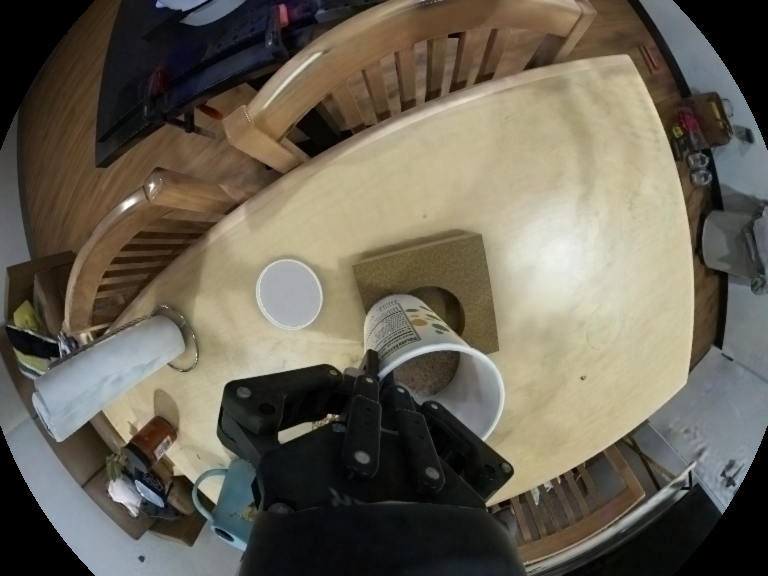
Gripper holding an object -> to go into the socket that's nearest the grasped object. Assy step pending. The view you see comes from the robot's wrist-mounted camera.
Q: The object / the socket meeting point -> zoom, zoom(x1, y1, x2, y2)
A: zoom(270, 210, 530, 470)
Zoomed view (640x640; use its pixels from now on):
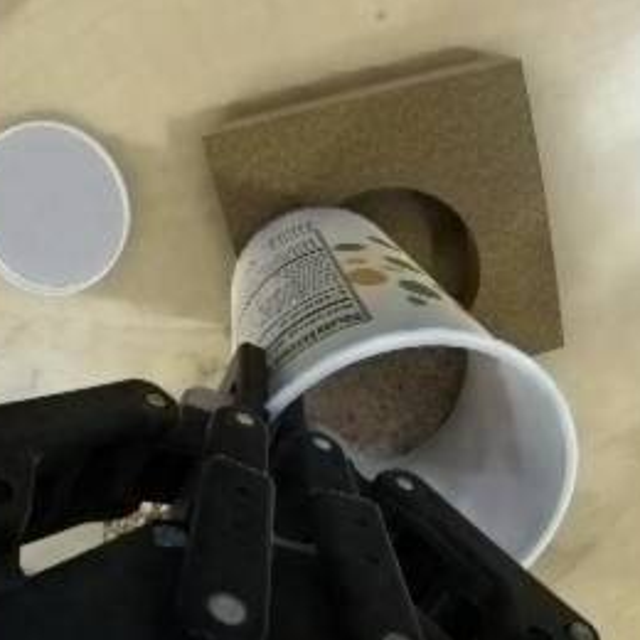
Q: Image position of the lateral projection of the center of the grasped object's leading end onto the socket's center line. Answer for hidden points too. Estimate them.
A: (392, 284)
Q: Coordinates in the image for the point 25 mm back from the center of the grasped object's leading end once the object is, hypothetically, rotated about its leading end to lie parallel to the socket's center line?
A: (320, 317)
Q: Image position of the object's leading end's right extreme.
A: (407, 277)
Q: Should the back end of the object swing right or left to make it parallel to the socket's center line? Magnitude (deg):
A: 7.6° left
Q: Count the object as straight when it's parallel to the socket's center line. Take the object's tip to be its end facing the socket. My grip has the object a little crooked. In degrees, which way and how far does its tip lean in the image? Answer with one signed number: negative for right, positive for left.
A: 7.6°
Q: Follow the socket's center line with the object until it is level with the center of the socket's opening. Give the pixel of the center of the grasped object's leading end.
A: (319, 289)
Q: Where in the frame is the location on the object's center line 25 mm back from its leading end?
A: (326, 311)
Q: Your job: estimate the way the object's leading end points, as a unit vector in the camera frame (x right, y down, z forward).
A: [-0.07, -0.15, 0.99]
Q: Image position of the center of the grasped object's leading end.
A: (319, 294)
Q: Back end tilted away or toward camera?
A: toward
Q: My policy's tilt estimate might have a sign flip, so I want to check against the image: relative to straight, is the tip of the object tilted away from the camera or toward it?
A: The tip is tilted away from the camera.
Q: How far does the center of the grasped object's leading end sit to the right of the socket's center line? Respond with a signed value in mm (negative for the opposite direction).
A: -34.5
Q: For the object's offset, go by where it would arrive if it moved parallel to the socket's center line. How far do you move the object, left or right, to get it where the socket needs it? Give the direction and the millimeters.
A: 34.5 mm right
